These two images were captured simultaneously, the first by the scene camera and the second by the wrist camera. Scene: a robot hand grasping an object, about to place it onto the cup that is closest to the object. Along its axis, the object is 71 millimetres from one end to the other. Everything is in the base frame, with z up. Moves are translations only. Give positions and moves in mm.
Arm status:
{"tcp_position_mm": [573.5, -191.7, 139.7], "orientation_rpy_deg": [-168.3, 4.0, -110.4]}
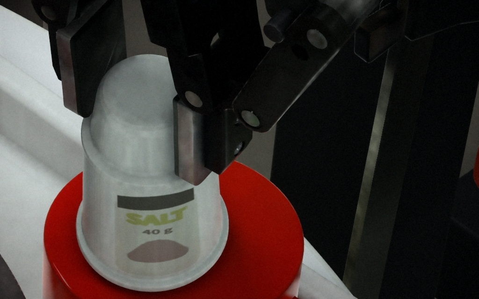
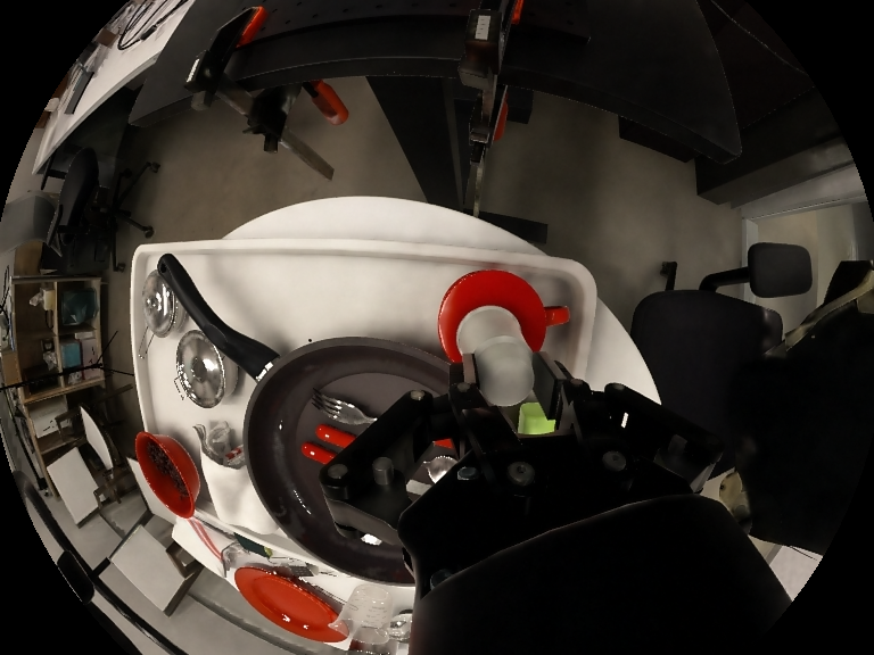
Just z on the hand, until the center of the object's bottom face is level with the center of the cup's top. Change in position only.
[0.0, 0.0, -6.5]

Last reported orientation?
[-168.3, 4.0, -110.4]

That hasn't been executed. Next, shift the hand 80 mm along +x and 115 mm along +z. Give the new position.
[653.5, -191.7, 254.7]
